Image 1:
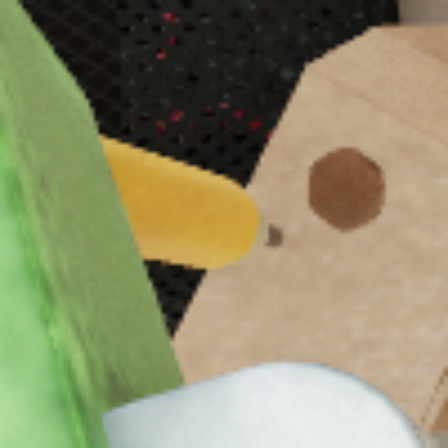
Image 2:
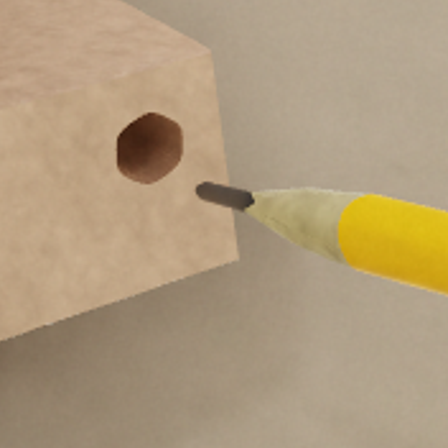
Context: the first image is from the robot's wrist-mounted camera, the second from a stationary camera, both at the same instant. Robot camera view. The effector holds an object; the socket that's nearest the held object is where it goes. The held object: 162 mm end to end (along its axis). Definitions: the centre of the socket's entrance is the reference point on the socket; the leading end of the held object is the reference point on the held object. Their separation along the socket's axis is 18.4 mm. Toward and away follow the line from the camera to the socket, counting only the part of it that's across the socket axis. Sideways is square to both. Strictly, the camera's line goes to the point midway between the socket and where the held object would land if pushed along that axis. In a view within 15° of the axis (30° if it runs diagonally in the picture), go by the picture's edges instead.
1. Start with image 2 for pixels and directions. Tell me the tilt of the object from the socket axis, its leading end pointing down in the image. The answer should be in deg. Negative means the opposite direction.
12
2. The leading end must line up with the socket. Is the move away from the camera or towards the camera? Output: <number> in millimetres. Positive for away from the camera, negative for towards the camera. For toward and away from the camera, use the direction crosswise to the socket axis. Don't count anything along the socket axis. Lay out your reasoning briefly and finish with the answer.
Image 2: leading end at (198, 189), socket at (149, 148)
Image 1: leading end at (275, 237), socket at (346, 189)
Let g be the gap along the axis, d the offset away from image 2's camera, and s the offset downward in image 2
s ≈ 0.7 mm
In image 2 it looks 6.2 mm out along the axis: 0.51 g + 0.86 d = 6.2
In image 1 it looks 7.9 mm out along the axis: 0.23 g - 0.88 d + 0.41 s = 7.9
Solving: g = 18.6 mm, d = -3.8 mm
Answer: 3.8
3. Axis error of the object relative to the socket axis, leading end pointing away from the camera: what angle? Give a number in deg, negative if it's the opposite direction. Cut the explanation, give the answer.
-4
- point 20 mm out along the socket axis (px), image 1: (307, 223)
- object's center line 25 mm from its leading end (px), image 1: (217, 222)
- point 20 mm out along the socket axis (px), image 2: (234, 205)
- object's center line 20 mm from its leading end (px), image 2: (326, 222)
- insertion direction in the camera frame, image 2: [-0.61, -0.27, 0.74]
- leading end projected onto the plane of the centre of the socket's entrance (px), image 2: (121, 137)
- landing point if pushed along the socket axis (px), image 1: (313, 205)
